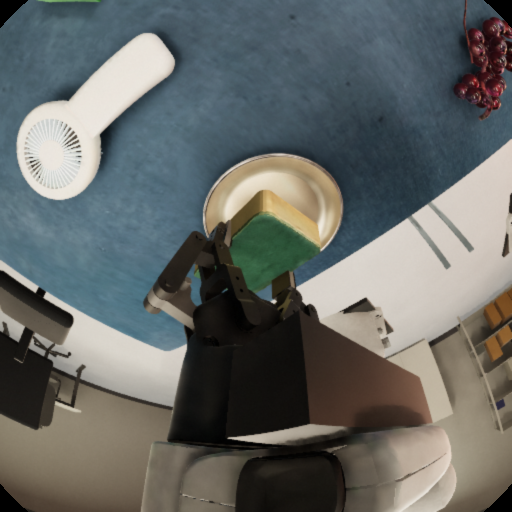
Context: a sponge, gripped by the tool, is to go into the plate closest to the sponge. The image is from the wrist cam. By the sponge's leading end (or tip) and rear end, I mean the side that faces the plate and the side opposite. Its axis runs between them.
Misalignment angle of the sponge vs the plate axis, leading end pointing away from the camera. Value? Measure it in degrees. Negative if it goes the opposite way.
-7
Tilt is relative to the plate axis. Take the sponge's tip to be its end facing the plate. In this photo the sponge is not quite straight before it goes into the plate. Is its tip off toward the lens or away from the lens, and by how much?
Toward the lens, 7°
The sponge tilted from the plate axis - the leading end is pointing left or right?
Right
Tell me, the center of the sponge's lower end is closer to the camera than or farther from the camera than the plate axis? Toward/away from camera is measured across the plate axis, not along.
Farther
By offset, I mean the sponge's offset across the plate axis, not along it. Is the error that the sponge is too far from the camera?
Yes
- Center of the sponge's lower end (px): [254, 240]
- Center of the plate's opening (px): [275, 222]
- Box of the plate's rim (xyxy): [206, 157, 340, 269]
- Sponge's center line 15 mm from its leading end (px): [254, 252]
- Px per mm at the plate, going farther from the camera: 0.8
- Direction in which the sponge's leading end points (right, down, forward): [0.02, -0.79, 0.62]
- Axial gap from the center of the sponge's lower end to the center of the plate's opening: 13 mm
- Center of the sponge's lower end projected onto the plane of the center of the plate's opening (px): [253, 232]
